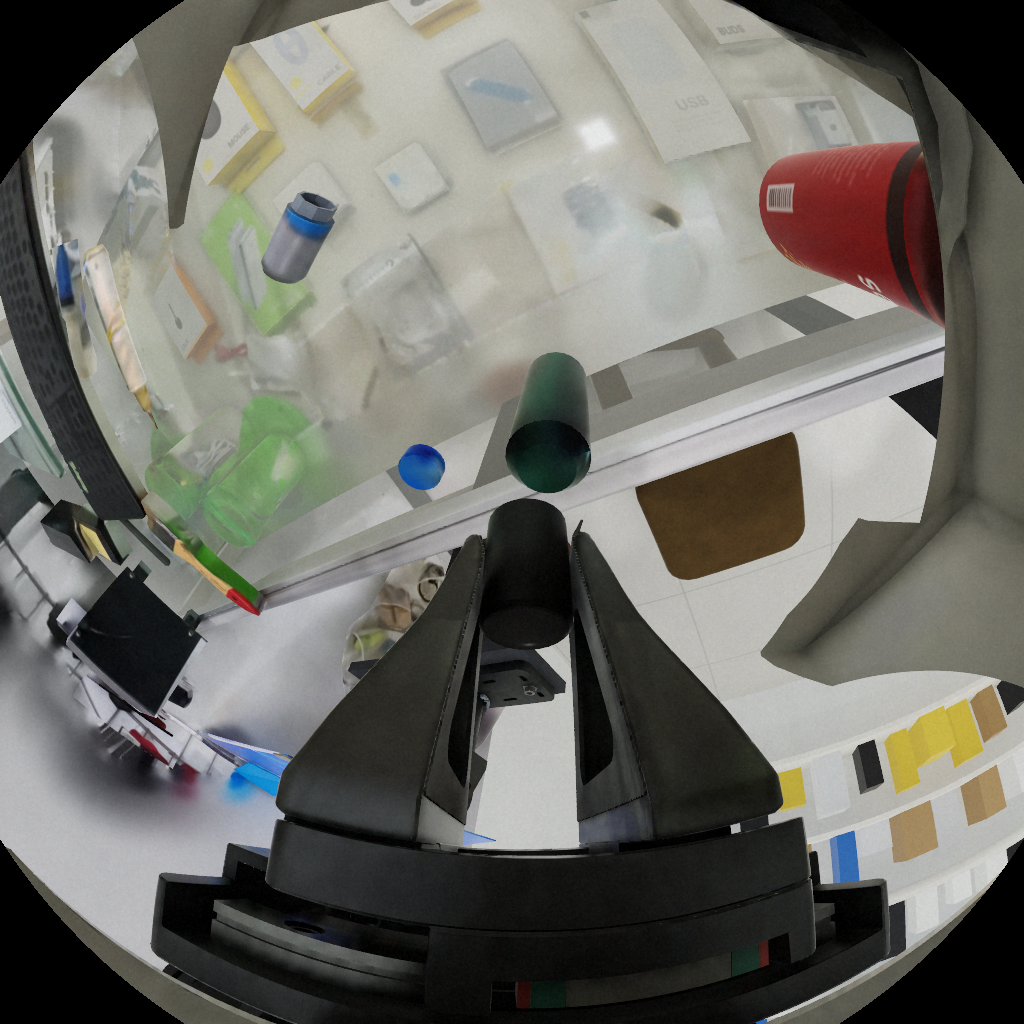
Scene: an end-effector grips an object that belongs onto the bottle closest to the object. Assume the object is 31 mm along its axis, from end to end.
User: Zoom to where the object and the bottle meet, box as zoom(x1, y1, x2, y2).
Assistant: zoom(400, 410, 690, 700)
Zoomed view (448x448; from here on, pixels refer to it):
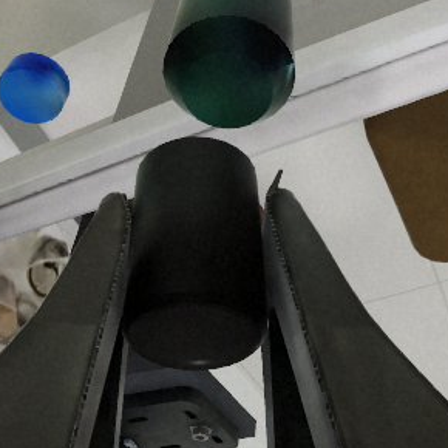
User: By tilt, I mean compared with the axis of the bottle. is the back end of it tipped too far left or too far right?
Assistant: right
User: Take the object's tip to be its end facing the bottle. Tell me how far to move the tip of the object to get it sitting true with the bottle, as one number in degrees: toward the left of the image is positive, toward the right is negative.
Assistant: -6°
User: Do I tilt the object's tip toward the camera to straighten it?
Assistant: No.
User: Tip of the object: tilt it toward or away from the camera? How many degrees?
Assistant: Away, 3°
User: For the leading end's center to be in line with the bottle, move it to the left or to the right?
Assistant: right
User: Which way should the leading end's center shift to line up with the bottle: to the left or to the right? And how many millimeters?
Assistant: right, 3.4 mm
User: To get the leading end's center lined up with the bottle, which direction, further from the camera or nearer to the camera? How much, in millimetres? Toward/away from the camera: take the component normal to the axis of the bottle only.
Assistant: nearer, 0.7 mm
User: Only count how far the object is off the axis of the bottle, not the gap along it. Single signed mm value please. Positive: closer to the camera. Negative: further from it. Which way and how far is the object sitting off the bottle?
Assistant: -0.7
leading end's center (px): x=196, y=181
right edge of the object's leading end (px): x=256, y=185
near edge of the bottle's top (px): x=232, y=49
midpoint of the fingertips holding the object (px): x=196, y=214
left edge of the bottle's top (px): x=177, y=85
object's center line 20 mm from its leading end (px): x=195, y=275
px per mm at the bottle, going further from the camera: 4.0
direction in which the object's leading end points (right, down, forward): [0.03, -0.68, 0.73]
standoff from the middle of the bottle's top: 27.6 mm
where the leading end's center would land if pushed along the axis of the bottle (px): x=210, y=92
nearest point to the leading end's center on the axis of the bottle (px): x=216, y=181
